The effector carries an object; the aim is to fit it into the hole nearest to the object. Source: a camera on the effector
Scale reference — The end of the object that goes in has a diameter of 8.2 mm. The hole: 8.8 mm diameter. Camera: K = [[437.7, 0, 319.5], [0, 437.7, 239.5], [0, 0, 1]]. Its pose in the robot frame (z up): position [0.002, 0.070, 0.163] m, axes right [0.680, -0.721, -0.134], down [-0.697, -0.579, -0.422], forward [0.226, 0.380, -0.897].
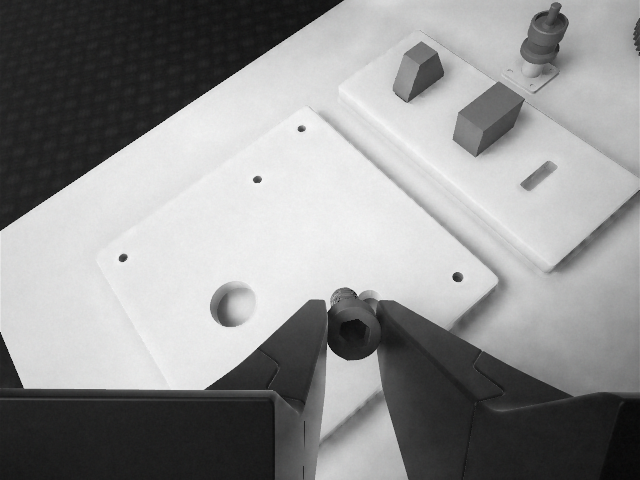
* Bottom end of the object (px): (344, 300)
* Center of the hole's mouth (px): (369, 302)
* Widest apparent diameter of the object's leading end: 28 px
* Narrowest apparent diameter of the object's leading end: 27 px
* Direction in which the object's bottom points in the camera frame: [-0.03, -0.14, 0.99]
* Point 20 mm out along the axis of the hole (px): (367, 283)
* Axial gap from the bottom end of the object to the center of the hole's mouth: 25 mm
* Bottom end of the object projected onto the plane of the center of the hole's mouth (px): (350, 322)

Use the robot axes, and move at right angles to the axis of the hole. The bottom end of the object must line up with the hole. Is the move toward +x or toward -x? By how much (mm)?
+x, 10 mm

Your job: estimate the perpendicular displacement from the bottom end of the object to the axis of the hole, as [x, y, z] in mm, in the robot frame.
[9.7, -0.4, 0.0]

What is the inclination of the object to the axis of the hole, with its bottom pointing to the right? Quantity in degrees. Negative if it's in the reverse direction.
-3

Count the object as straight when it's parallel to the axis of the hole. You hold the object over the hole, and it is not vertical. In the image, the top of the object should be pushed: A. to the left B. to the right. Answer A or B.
A

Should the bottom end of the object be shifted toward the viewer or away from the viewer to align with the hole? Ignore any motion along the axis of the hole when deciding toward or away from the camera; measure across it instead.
Away

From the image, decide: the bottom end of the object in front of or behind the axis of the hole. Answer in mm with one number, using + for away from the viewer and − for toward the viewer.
-6

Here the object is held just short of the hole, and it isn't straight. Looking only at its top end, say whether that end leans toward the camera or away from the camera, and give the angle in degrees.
Toward the camera, 34°

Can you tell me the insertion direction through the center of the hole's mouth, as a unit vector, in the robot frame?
[0.00, 0.00, -1.00]
